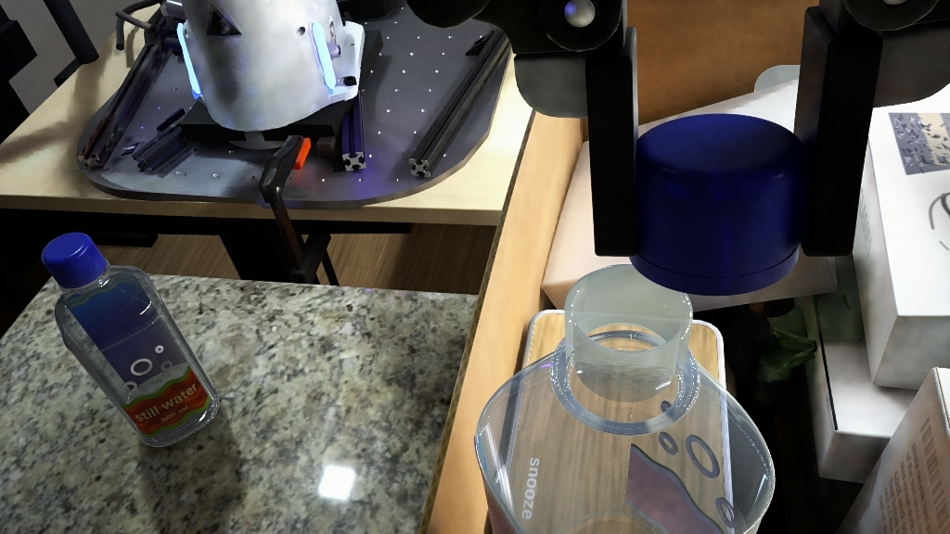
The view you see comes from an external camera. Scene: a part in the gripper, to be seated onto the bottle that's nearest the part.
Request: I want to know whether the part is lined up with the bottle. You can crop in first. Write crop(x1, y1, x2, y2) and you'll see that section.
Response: crop(500, 30, 910, 440)
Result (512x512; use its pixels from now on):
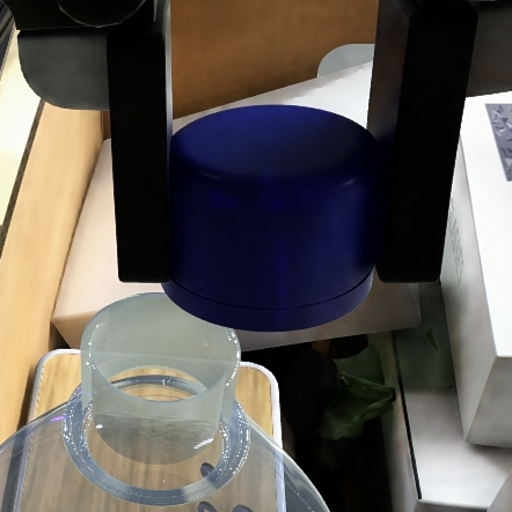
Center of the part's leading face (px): (262,274)
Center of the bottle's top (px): (159,347)
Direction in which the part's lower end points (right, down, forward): [0.14, 0.83, 0.54]
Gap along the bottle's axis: 12.5 mm
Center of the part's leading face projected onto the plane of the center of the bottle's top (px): (252,329)

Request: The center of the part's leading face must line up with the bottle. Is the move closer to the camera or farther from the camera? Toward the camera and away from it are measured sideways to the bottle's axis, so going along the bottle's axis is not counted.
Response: Closer

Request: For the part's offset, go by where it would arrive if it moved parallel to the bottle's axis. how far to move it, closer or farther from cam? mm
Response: closer, 6.4 mm

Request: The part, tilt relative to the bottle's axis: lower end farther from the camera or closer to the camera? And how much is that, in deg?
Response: Closer, 11°

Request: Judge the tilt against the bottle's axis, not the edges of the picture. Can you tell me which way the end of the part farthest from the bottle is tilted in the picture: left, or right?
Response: Left
